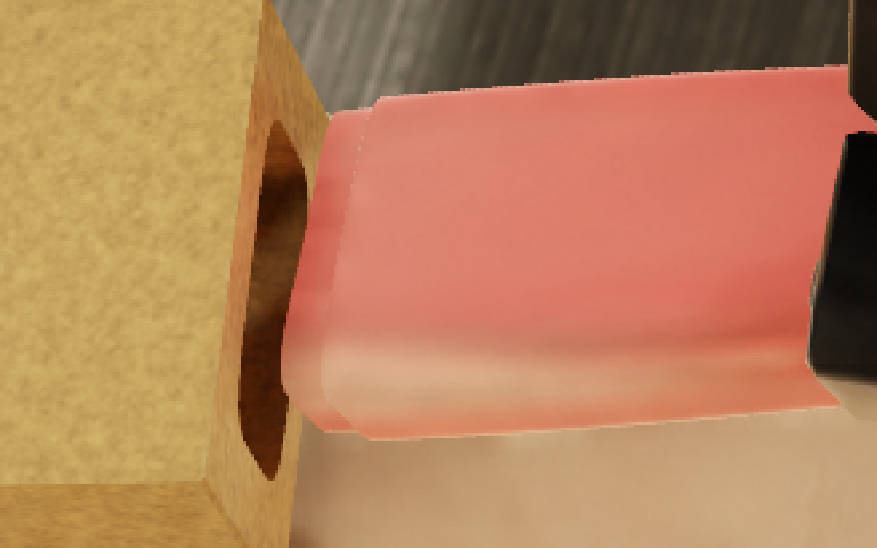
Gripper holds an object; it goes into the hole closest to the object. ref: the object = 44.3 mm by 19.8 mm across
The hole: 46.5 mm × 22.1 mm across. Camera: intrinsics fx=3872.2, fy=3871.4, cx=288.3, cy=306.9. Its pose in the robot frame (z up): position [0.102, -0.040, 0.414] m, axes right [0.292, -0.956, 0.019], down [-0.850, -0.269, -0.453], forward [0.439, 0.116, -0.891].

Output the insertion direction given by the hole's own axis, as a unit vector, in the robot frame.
[-0.18, 0.94, -0.28]

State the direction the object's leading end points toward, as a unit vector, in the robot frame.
[-0.09, 0.88, -0.47]

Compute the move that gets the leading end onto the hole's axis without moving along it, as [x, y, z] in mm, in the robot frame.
[-3.6, -0.8, -0.3]

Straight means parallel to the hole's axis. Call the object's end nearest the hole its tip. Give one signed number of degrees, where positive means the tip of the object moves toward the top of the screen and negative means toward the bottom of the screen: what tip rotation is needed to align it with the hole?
2

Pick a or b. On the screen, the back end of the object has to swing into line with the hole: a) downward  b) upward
a

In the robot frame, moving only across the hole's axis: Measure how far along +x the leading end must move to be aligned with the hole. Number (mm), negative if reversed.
-3.6

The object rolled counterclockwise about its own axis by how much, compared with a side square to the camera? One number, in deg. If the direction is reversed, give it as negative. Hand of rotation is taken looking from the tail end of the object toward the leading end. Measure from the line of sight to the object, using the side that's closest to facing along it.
-30

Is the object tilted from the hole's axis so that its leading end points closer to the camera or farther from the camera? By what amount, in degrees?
13° farther

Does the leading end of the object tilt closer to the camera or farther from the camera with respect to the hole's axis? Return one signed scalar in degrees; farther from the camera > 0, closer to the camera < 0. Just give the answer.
13

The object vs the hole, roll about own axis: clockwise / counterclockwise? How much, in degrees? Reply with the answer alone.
0°
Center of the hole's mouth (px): (274, 299)
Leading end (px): (332, 270)
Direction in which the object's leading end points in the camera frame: [-0.88, 0.06, 0.48]
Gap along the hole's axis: 7.6 mm
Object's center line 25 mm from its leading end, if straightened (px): (521, 264)
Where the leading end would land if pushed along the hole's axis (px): (276, 272)
